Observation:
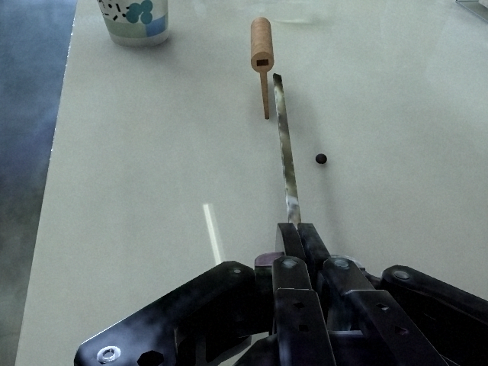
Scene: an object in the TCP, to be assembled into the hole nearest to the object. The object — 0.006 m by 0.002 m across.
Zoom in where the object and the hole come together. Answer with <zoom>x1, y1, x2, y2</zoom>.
<zoom>230, 30, 330, 130</zoom>
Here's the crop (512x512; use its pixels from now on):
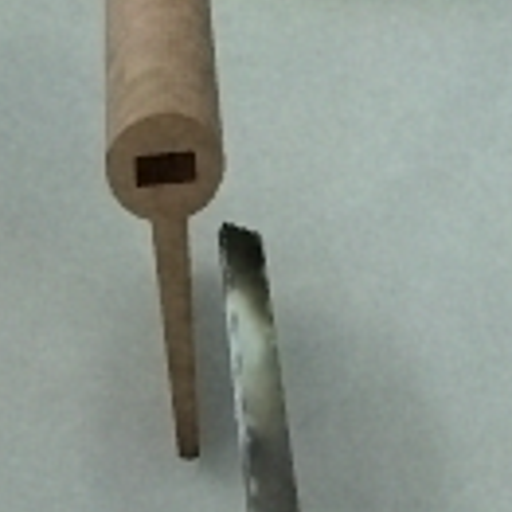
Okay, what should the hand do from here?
Twist the object 26° counterclockwise, as seen from its rear end. Shift the object 9.7 mm left and 7.0 mm toward the camera. Then slide it straight in.
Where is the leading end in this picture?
[239, 234]
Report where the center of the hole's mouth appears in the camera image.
[165, 169]
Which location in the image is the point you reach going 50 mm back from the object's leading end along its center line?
[265, 447]
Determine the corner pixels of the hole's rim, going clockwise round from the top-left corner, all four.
[132, 156], [195, 150], [197, 181], [135, 187]
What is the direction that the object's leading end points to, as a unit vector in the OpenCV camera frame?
[0.00, -0.72, 0.69]
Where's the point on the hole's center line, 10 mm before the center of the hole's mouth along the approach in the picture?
[166, 205]
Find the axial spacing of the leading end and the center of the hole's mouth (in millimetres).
7.3 mm
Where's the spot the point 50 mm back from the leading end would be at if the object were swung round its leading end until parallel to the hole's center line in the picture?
[261, 446]
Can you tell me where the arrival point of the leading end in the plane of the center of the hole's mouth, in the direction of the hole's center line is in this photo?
[237, 207]
